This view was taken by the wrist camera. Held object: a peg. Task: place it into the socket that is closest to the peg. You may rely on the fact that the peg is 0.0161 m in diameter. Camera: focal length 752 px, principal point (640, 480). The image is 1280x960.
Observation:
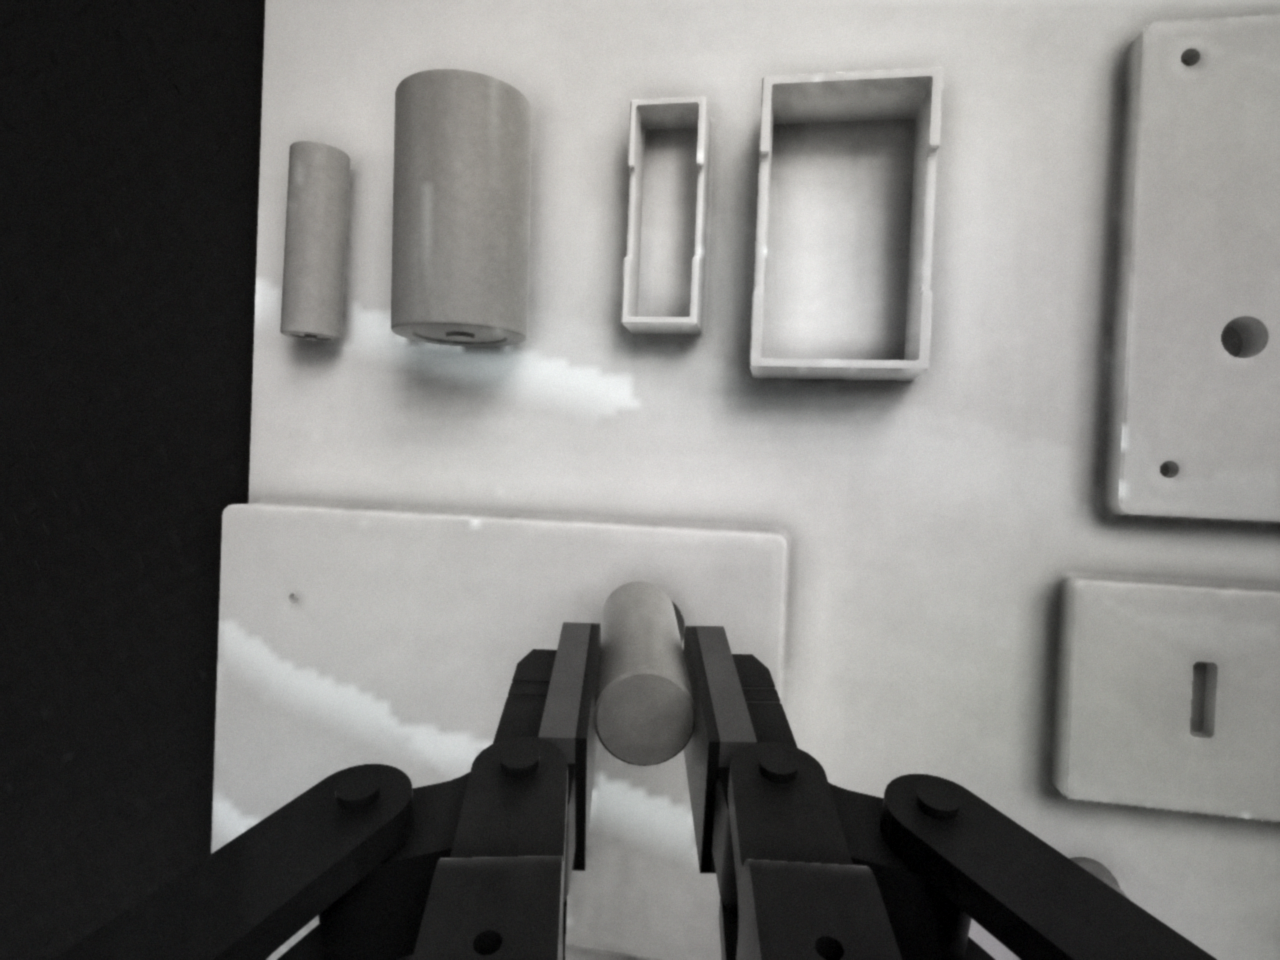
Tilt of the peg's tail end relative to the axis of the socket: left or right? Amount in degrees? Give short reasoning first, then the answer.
Leading end at (638, 615)
30 mm back along its center line: (641, 669)
If it were straight, that would be at (607, 646)
The difference has a component of 32.9 px right
At about 5.38 px/mm, that's 32.9 / 5.38 = 6.1 mm
Its tail end leans asin(6.1 / 30) = 12° that way, so its leading end points left
Answer: Right, 12 deg
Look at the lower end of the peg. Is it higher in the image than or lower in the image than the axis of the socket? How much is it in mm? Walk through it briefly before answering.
Leading end at (638, 615), socket at (649, 627)
Gap along the axis ≈ 15.7 mm
Pushed straight in, it lands at (650, 603)
Its miss has a component of 23.9 px up in the image
Scale that way ≈ 4.12 px/mm
Offset = 23.9 / 4.12 = 5.8 mm
Answer: Higher, 5.8 mm
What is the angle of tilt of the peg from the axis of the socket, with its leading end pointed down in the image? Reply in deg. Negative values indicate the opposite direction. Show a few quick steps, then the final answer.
Leading end at (638, 615)
30 mm back along its center line: (641, 669)
If it were straight, that would be at (607, 646)
The difference has a component of 23.0 px down in the image
At about 5.48 px/mm, that's 23.0 / 5.48 = 4.2 mm
Its tail end leans asin(4.2 / 30) = 8° that way, so its leading end points up in the image
Answer: -8
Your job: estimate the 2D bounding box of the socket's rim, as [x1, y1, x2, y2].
[615, 593, 684, 662]
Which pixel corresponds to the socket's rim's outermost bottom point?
(649, 662)
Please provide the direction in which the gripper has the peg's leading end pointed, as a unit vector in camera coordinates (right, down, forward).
[-0.02, -0.15, 0.99]
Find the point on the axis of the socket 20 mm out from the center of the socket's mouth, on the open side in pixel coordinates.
(634, 646)
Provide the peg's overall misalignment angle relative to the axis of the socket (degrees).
14 deg
